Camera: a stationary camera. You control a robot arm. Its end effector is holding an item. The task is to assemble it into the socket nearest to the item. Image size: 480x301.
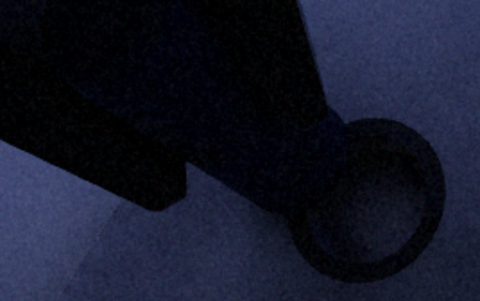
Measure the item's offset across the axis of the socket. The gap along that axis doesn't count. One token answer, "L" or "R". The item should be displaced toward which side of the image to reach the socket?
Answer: R

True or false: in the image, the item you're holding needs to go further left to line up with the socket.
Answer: False

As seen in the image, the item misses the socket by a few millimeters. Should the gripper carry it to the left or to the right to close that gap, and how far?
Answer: To the right, 9.7 mm

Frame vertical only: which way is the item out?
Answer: Toward the top

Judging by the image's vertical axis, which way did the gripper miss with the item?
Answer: Up

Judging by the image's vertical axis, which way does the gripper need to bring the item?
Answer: Down
